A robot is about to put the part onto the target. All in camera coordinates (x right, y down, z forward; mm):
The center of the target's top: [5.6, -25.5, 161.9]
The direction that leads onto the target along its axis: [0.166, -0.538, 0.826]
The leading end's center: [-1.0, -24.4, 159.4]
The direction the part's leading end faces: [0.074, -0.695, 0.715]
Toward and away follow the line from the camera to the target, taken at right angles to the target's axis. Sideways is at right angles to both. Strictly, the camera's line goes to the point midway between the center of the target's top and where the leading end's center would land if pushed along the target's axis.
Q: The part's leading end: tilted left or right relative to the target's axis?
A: left
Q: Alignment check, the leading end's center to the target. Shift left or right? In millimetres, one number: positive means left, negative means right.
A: -5.9
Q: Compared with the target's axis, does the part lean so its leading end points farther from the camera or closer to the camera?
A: closer
